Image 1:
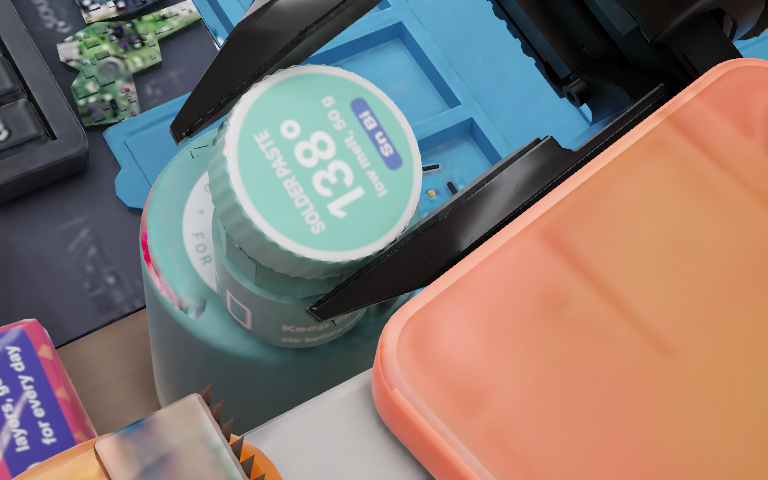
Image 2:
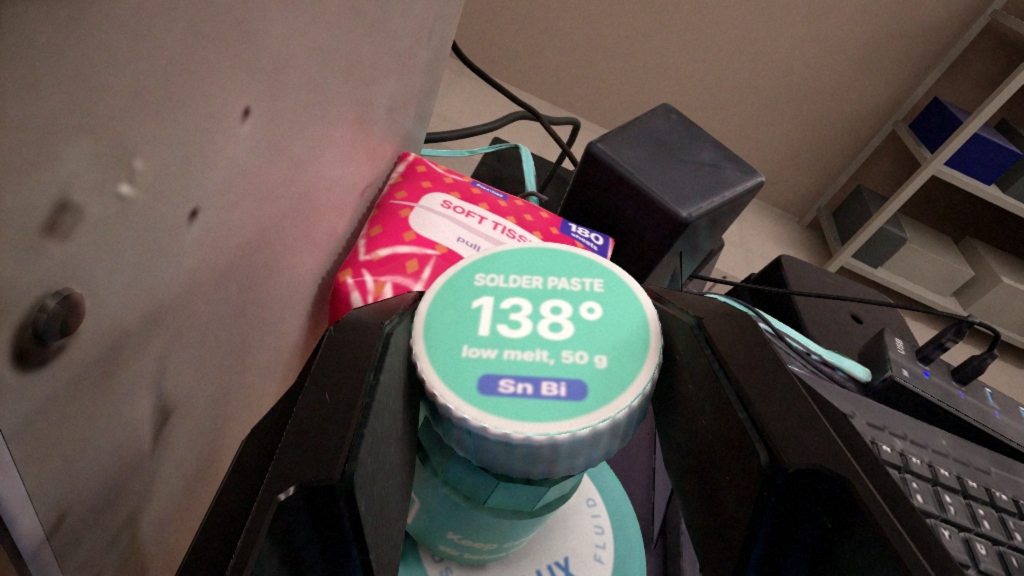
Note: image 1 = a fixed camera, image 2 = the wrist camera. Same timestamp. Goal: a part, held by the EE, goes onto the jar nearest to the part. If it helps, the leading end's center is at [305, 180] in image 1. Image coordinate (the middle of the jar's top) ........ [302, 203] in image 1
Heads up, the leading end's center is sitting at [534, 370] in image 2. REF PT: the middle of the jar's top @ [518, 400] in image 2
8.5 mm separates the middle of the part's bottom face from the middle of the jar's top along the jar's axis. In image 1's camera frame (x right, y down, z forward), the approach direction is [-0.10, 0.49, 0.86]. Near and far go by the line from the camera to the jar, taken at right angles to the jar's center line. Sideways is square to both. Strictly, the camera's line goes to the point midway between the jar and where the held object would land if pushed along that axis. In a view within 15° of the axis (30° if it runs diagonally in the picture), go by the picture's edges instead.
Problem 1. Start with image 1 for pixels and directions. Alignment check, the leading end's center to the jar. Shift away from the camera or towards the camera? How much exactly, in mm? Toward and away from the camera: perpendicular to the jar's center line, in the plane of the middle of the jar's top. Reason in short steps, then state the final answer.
Image 1: leading end at [305, 180], jar at [302, 203]
Image 2: leading end at [534, 370], jar at [518, 400]
Let g be the gap along the axis, d the offset away from image 1's camera, and s the offset to the right in image 1
s ≈ 0.3 mm
In image 1 it looks 4.2 mm out along the axis: 0.52 g + 0.86 d = 4.2
In image 2 it looks 5.4 mm out along the axis: 0.65 g - 0.24 d - 0.72 s = 5.4
Solving: g = 8.5 mm, d = -0.3 mm
Final answer: Away, 0.3 mm
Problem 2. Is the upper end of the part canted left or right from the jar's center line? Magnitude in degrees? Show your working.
Leading end at [305, 180]
10 mm back along its center line: [323, 164]
If it were straight, that would be at [308, 151]
The difference has a component of 16.2 px right
At about 5.55 px/mm, that's 16.2 / 5.55 = 2.9 mm
Its upper end leans asin(2.9 / 10) = 17° that way, so its leading end points left
Final answer: Right, 17°
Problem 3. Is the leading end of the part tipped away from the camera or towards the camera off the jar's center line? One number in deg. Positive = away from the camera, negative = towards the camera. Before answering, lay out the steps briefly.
Leading end at [305, 180]
10 mm back along its center line: [323, 164]
If it were straight, that would be at [308, 151]
The difference has a component of 9.7 px towards the camera
At about 4.65 px/mm, that's 9.7 / 4.65 = 2.1 mm
Its upper end leans asin(2.1 / 10) = 12° that way, so its leading end points away from the camera
Final answer: 12
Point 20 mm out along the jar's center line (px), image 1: [307, 145]
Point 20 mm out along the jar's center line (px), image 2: [565, 326]
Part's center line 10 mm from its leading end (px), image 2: [535, 332]
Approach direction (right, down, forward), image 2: [-0.34, 0.69, 0.64]
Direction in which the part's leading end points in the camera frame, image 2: [0.01, 0.69, 0.73]
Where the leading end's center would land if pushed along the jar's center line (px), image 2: [516, 399]
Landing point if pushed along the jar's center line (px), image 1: [303, 204]
